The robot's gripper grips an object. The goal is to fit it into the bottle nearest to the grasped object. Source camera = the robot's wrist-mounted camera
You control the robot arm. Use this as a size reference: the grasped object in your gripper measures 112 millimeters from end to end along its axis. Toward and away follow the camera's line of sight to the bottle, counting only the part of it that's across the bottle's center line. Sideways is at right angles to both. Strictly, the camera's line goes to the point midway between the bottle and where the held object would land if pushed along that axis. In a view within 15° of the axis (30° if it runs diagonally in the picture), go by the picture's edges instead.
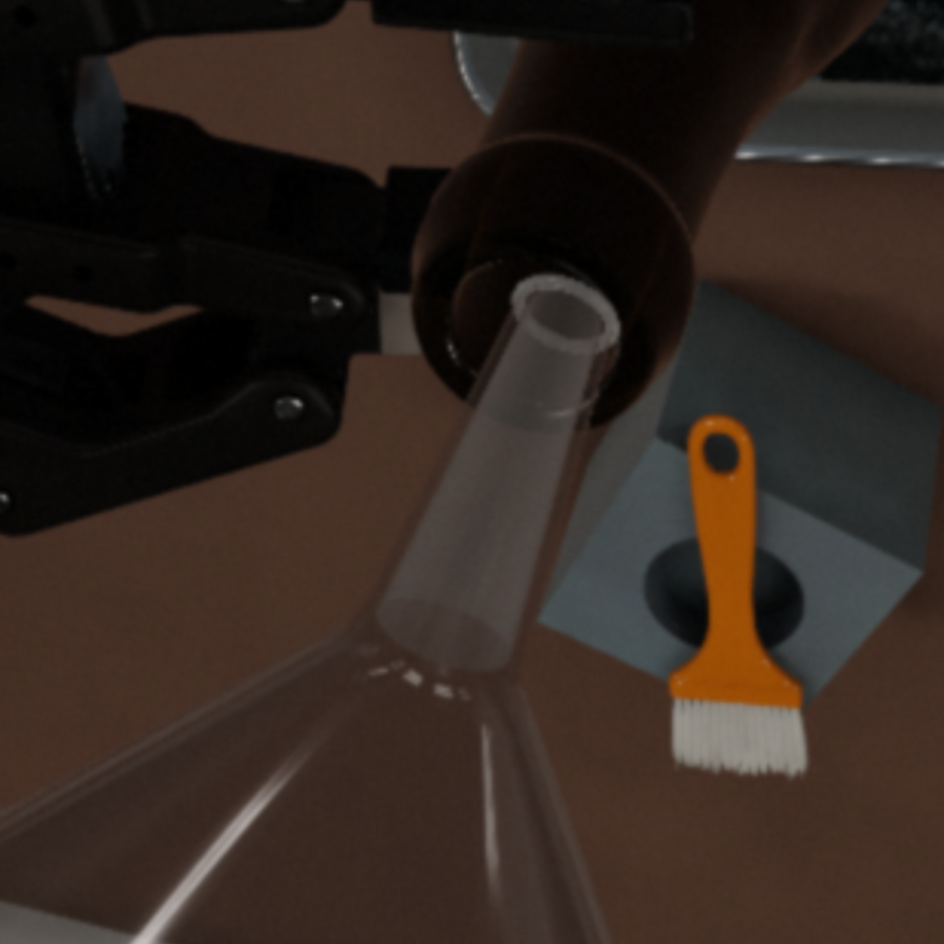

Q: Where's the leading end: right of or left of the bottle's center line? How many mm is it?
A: Right, 2.5 mm
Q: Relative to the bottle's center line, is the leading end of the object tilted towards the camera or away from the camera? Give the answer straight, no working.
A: Towards
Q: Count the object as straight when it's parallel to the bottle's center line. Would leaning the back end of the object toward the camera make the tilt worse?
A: No
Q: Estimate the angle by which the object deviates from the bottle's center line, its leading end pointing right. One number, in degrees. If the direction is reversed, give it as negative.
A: 0
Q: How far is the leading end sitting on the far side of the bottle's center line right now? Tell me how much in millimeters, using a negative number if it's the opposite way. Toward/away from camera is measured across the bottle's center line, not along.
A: -7.7
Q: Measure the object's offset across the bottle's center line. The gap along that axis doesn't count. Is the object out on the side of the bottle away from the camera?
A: No
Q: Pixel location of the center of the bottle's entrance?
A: (532, 338)
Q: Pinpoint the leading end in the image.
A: (567, 309)
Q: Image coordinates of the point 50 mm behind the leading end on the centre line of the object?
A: (417, 697)
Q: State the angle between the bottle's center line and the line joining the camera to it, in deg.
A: 39°
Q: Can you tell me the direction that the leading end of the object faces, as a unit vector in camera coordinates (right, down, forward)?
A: [0.23, -0.87, 0.44]
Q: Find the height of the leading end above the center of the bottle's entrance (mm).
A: 2.4 mm
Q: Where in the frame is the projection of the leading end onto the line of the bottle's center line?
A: (527, 350)
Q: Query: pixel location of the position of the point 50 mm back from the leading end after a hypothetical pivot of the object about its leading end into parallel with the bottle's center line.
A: (449, 621)
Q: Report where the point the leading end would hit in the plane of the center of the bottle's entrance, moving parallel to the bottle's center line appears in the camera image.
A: (572, 297)
